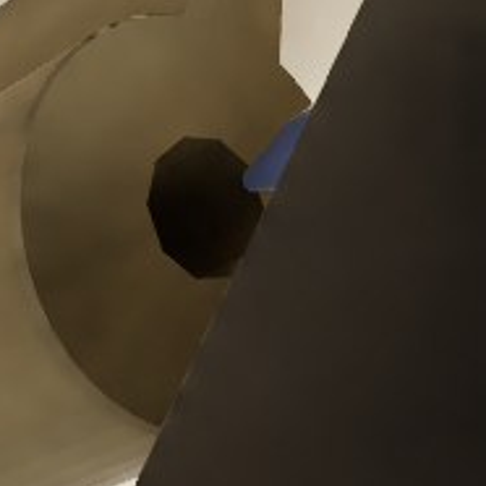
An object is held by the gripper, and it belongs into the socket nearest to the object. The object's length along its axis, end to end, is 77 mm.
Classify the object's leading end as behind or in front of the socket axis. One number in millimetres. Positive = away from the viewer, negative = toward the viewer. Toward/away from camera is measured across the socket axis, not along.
4
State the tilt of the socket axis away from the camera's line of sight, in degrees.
43°
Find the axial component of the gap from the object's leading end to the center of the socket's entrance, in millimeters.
2 mm
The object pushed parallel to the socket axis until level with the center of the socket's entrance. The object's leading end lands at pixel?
[236, 188]
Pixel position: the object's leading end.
[251, 180]
